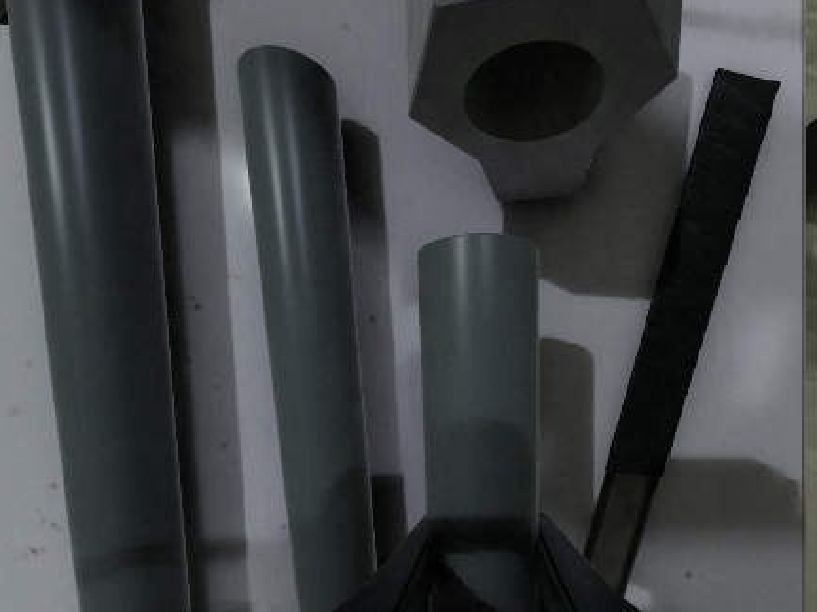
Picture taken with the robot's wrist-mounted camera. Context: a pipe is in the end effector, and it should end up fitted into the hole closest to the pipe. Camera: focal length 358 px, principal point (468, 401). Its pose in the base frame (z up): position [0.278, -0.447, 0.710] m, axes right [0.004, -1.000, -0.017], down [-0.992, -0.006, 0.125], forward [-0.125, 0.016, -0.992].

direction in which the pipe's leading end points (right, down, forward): [-0.02, -0.99, -0.10]
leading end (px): (477, 254)
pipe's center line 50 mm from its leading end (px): (481, 476)
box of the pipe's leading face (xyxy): [417, 232, 538, 270]
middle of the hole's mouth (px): (532, 100)

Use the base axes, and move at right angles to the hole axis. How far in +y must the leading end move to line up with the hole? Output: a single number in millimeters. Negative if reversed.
-11
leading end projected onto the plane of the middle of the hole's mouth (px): (478, 109)

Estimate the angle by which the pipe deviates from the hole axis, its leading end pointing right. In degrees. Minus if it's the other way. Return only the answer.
-1

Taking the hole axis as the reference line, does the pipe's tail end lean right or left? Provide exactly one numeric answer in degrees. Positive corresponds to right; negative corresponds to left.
1
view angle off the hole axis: 57°

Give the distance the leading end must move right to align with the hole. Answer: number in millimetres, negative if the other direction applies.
11

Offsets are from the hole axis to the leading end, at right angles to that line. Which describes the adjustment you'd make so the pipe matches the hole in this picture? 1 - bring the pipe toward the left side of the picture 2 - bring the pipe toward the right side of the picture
2

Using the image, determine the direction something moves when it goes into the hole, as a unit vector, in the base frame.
[1.00, 0.00, 0.00]

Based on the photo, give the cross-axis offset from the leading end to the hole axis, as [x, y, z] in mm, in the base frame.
[0.0, -10.7, 2.6]

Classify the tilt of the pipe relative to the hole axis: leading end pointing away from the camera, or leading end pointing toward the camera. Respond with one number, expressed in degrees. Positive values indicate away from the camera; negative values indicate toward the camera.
1
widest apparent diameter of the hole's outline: 144 px
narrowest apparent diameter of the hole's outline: 98 px
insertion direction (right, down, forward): [0.00, -0.99, -0.13]

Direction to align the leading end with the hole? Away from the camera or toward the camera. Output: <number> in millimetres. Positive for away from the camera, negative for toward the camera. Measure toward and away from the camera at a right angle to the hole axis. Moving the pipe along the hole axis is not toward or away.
-2

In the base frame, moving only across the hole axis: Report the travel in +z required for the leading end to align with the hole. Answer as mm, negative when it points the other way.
3
